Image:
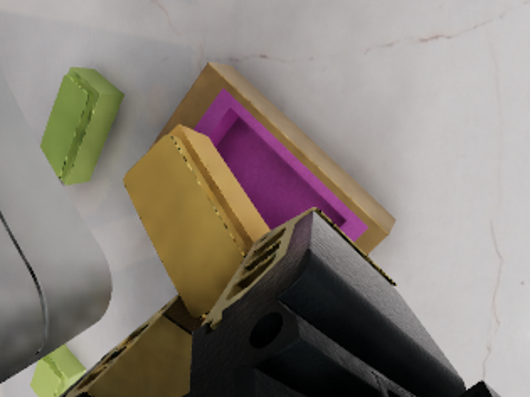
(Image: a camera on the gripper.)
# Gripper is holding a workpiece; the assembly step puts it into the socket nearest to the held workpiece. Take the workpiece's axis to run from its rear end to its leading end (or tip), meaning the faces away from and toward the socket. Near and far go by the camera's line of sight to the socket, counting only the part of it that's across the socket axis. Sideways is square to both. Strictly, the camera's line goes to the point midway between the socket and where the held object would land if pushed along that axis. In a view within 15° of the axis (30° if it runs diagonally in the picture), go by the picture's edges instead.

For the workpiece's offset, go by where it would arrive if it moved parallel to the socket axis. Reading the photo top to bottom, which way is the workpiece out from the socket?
Toward the bottom

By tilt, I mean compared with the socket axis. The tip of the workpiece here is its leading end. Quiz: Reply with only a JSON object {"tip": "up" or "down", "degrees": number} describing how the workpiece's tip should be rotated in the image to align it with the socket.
{"tip": "up", "degrees": 16}

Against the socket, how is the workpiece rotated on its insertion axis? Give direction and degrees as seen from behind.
Clockwise 5°

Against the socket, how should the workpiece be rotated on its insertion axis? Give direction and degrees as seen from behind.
Anticlockwise 5°

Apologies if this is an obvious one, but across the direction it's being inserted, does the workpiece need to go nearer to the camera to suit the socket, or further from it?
nearer

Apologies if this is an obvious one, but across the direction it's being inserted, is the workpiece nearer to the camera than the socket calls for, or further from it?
further

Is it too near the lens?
No
